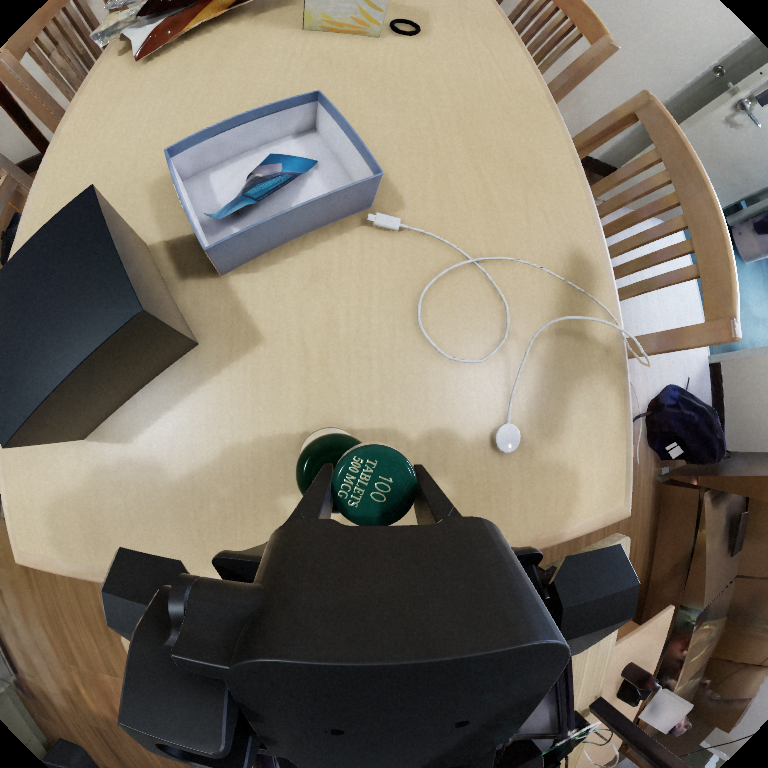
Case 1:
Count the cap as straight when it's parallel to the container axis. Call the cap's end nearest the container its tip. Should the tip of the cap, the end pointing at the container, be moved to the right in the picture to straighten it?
No

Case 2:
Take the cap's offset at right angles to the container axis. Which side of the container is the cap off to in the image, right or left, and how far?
Right, 15 mm

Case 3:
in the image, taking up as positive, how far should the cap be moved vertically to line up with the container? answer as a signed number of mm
-4 mm
